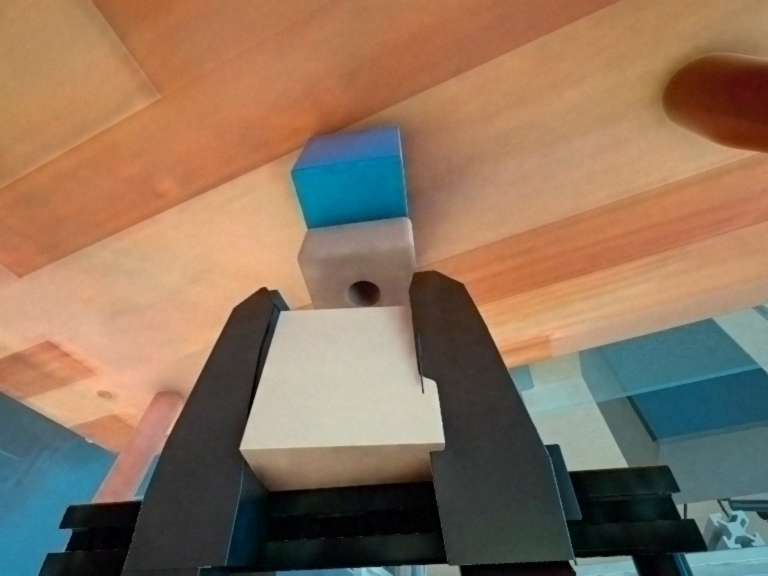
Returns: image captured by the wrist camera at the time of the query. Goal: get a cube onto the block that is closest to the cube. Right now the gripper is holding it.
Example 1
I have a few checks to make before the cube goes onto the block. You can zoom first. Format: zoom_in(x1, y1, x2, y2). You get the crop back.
zoom_in(160, 216, 520, 576)
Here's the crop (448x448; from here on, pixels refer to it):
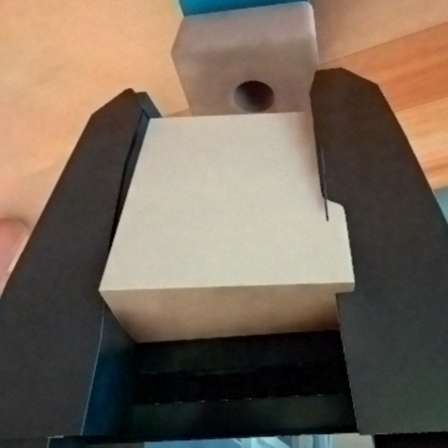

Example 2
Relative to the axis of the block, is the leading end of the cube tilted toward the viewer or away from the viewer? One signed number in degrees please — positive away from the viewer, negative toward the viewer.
-1

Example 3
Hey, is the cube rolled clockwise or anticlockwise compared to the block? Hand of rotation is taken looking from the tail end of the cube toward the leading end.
Clockwise

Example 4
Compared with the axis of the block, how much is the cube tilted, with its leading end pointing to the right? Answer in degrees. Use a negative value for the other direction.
-1

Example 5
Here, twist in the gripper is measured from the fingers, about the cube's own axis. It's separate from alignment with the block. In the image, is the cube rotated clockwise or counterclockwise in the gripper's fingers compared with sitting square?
clockwise

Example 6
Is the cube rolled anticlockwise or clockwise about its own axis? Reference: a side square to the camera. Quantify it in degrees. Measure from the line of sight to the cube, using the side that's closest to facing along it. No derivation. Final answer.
7 deg anticlockwise

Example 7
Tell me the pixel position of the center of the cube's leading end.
[247, 170]

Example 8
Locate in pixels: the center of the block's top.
[253, 97]

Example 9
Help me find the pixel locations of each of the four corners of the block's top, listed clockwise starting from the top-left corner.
[166, 49], [315, 31], [327, 137], [202, 149]

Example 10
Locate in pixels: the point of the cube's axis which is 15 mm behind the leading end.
[243, 245]

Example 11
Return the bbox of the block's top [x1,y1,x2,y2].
[166, 31, 327, 149]

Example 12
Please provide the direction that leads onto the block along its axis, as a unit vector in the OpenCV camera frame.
[0.01, -0.63, 0.78]

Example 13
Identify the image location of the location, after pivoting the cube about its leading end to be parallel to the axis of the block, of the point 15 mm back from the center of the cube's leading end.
[242, 244]

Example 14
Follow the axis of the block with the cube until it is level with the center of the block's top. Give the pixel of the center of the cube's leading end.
[253, 97]

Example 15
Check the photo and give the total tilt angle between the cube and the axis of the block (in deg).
2
